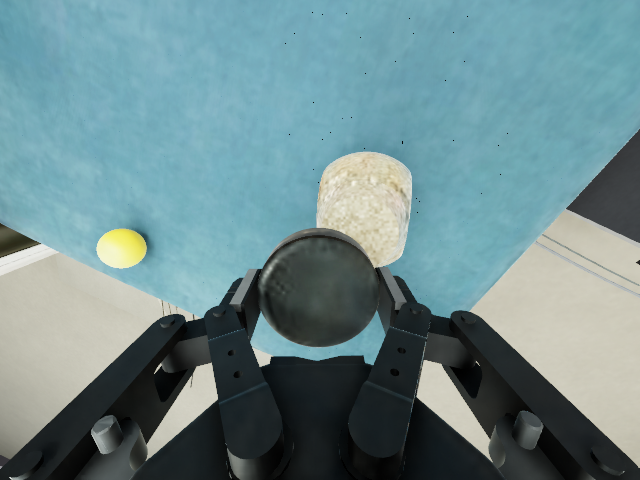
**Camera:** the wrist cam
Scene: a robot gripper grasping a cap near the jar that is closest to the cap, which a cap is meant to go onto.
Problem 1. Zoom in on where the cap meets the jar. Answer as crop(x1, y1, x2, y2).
crop(230, 120, 450, 340)
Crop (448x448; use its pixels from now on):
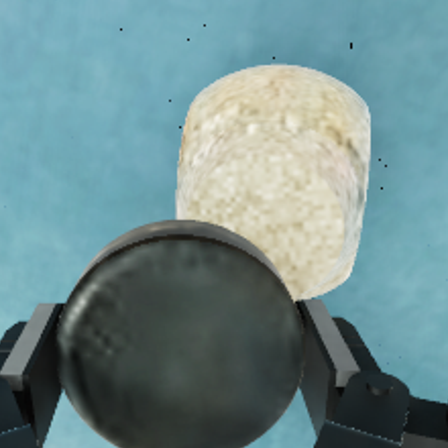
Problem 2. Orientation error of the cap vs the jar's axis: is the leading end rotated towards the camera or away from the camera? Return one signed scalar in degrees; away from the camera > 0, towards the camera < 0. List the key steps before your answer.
If it were straight, the cap would be seen about 36° from end-on
It's seen about 25° from end-on
Its rear end leans 36 - 25 = 11° towards the camera, so its leading end points away from the camera
=> 11
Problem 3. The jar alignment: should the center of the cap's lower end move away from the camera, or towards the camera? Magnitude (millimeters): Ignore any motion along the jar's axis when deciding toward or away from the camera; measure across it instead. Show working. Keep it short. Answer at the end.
Leading end at [180, 327], jar at [262, 232]
Gap along the axis ≈ 41.1 mm
Pushed straight on, it lands at [205, 265]
Its miss has a component of 48.6 px away from the camera
Scale that way ≈ 2.55 px/mm
Offset = 48.6 / 2.55 = 19.1 mm
=> 19.1 mm towards
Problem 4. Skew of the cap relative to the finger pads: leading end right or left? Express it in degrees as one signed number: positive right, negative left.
0
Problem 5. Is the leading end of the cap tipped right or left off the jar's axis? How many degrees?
10° left
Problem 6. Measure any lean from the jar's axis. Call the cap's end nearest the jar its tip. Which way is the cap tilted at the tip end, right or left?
Left
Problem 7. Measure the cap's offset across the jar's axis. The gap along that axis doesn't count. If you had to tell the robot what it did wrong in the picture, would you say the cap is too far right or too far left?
I'd say it's too far left.
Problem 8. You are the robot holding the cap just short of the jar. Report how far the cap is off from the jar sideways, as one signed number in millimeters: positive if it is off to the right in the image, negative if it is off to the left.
-15.7 mm
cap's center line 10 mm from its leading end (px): [180, 343]
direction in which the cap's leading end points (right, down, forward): [0.00, -0.28, 0.96]
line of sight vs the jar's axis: 23°
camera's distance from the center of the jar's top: 18.2 cm
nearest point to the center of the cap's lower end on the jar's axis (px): [250, 290]
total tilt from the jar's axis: 15°
